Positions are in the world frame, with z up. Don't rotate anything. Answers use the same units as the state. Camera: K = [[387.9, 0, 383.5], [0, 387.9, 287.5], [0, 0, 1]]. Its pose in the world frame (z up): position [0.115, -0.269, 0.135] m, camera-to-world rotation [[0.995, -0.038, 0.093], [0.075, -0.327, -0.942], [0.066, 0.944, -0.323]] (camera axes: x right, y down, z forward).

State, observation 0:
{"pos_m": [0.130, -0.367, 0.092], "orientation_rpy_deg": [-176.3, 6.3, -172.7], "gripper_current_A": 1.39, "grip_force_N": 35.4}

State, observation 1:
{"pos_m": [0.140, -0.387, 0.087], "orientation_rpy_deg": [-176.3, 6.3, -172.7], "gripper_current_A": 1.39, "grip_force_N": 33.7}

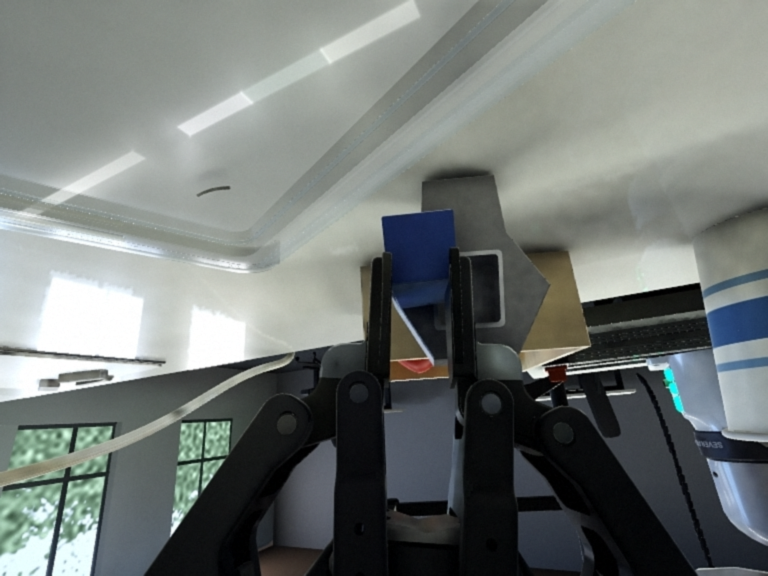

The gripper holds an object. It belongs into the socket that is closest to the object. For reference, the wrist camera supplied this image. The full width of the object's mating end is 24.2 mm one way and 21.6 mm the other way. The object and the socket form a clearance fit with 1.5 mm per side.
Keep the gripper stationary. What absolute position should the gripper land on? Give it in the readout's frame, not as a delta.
[0.140, -0.387, 0.087]

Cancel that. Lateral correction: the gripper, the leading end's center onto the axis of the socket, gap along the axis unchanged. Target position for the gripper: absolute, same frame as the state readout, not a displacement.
[0.157, -0.384, 0.093]

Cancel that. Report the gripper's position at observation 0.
[0.130, -0.367, 0.092]

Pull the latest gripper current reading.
1.39 A
